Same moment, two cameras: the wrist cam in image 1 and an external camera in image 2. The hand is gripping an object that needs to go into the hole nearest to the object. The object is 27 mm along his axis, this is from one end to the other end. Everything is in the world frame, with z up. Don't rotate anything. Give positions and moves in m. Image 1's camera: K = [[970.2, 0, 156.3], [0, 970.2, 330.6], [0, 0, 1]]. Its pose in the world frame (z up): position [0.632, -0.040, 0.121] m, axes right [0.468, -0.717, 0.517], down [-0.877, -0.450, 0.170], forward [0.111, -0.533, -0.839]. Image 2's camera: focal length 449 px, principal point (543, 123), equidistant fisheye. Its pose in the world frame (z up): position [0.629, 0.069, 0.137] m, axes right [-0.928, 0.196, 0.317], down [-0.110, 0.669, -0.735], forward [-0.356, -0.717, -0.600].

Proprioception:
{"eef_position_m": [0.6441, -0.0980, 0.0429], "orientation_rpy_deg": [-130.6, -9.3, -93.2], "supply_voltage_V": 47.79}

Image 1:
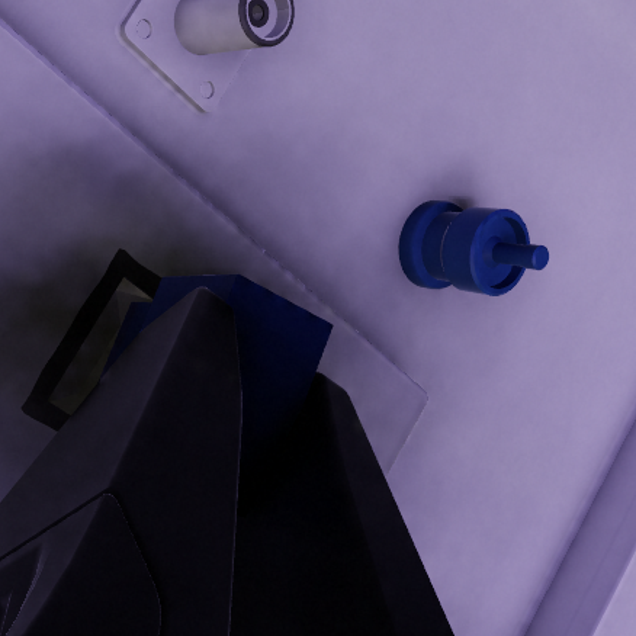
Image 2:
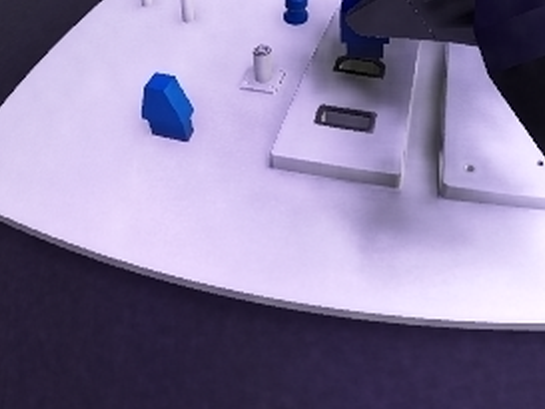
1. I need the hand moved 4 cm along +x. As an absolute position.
[0.6841, -0.0980, 0.0429]
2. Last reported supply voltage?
47.79 V
